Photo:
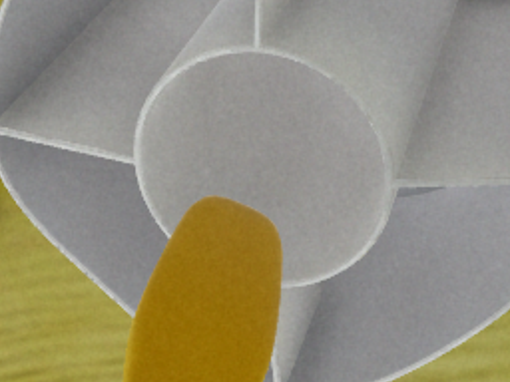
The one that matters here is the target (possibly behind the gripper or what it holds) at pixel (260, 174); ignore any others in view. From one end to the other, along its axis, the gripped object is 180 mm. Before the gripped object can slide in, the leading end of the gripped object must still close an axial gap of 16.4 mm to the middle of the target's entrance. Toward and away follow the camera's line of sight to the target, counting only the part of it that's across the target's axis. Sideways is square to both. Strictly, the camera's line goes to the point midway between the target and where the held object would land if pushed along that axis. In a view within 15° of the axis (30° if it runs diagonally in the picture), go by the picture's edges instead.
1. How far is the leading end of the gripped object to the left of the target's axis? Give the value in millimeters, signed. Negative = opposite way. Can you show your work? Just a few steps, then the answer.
Leading end at (238, 213), target at (260, 174)
Gap along the axis ≈ 16.4 mm
Pushed straight in, it lands at (259, 173)
Its miss has a component of 1.5 px left
Scale that way ≈ 5.19 px/mm
Offset = 1.5 / 5.19 = 0.3 mm
So: 0.3

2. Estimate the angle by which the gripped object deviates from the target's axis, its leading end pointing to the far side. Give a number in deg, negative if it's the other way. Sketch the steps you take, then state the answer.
Leading end at (238, 213)
50 mm back along its center line: (198, 352)
If it were straight, that would be at (157, 365)
The difference has a component of 29.2 px to the near side
At about 5.1 px/mm, that's 29.2 / 5.1 = 5.7 mm
Its tail end leans asin(5.7 / 50) = 7° that way, so its leading end points to the far side
So: 7

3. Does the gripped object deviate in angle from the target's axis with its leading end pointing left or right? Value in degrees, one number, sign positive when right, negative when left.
-5

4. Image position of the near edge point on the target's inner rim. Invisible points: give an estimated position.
(315, 71)

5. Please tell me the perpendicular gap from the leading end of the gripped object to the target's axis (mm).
0.3
